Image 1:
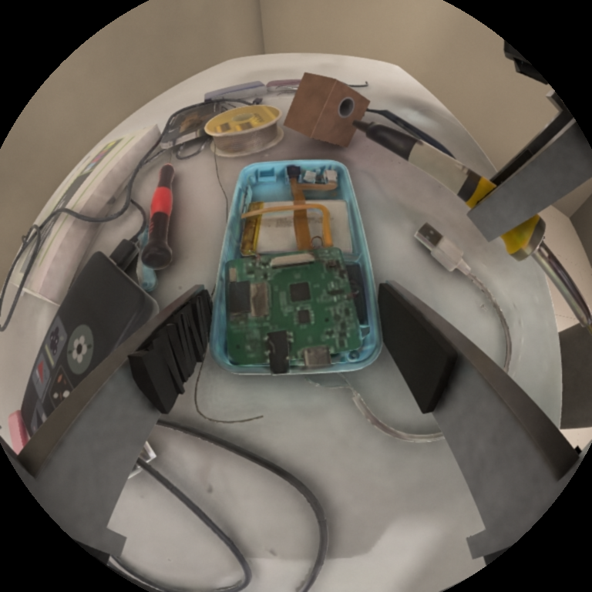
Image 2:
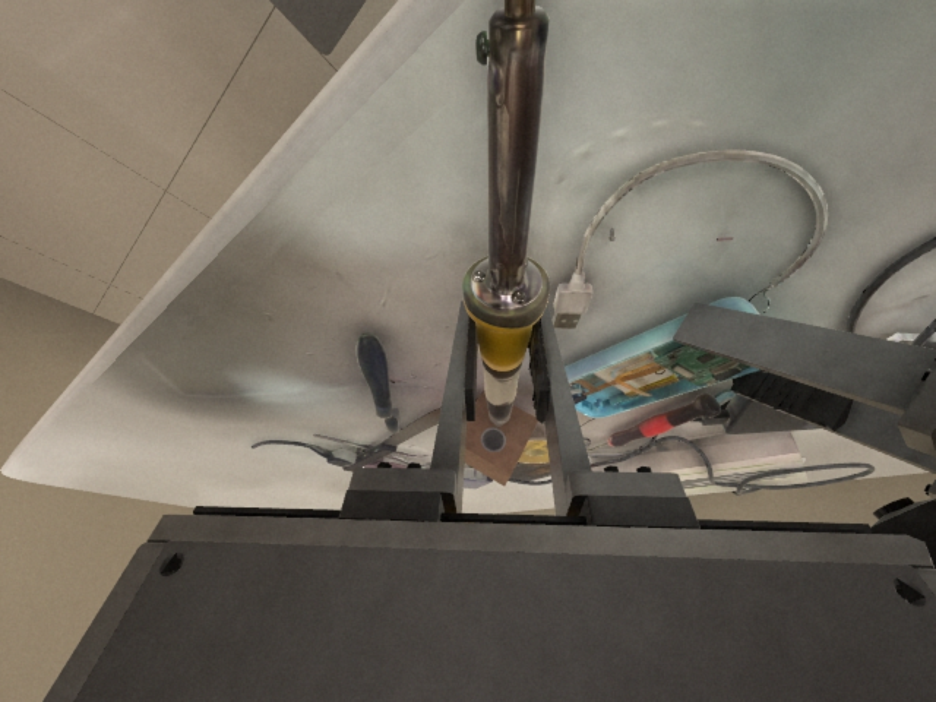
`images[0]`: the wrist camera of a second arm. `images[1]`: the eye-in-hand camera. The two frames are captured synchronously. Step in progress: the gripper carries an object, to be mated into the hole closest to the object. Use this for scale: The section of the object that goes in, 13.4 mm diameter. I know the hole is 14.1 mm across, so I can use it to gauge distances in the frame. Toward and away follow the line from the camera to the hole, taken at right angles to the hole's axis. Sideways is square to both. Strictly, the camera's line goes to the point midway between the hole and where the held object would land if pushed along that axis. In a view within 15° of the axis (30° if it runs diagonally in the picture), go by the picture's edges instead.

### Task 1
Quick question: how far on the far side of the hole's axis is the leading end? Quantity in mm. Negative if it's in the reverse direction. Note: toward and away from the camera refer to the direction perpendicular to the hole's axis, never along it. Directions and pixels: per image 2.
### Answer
8.5
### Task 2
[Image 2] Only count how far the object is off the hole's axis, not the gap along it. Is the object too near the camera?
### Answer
No
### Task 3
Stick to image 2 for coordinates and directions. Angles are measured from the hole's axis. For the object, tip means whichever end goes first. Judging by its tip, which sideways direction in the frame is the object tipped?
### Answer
Right
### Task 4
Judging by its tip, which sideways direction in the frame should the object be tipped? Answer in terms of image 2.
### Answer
Left
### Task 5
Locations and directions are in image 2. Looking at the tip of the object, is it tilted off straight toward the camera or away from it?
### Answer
Away
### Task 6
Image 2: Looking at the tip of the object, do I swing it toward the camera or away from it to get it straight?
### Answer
Toward
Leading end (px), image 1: [354, 123]
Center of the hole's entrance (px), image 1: [346, 107]
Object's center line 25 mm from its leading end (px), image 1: [387, 137]
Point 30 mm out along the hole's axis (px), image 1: [382, 123]
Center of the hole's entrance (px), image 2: [493, 439]
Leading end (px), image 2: [499, 422]
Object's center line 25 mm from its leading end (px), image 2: [499, 406]
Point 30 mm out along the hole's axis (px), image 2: [499, 422]
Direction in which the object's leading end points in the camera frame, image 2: [0.05, 0.54, 0.84]
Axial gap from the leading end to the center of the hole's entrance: 10.6 mm
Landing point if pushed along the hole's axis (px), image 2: [497, 428]
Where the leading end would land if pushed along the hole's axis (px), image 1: [343, 118]
